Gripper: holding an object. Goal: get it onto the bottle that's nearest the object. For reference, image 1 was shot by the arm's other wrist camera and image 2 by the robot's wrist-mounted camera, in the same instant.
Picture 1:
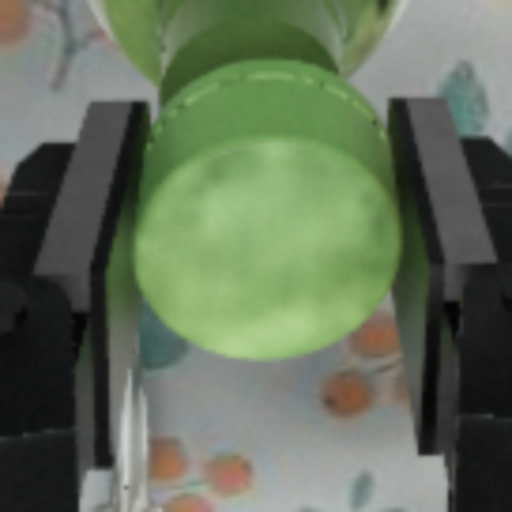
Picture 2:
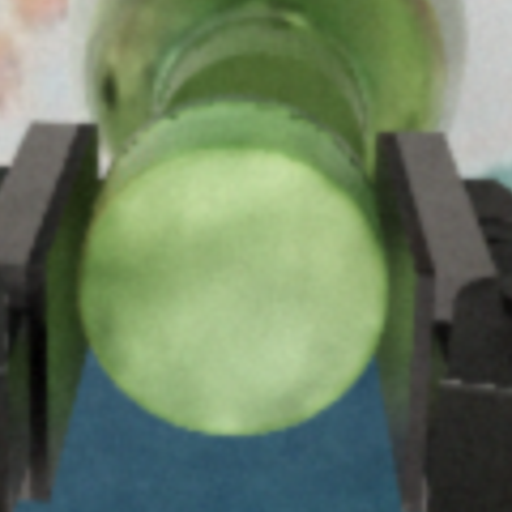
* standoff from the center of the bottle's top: 19.4 mm
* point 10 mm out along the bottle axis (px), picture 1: [252, 140]
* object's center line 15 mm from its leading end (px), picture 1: [268, 246]
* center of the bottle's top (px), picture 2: [258, 157]
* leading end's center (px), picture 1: [268, 167]
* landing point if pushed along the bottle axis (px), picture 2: [242, 174]
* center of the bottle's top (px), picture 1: [252, 100]
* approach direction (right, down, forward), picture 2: [0.05, -0.20, 0.98]
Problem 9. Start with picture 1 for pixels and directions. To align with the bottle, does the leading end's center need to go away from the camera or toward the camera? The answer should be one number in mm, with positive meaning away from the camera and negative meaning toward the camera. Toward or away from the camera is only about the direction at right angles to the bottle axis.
2.1
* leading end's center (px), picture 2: [236, 232]
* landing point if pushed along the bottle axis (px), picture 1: [265, 86]
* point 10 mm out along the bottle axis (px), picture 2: [256, 184]
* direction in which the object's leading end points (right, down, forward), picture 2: [0.04, -0.20, 0.98]
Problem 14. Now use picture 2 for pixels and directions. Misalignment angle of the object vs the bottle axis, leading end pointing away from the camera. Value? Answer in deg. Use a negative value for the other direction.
0
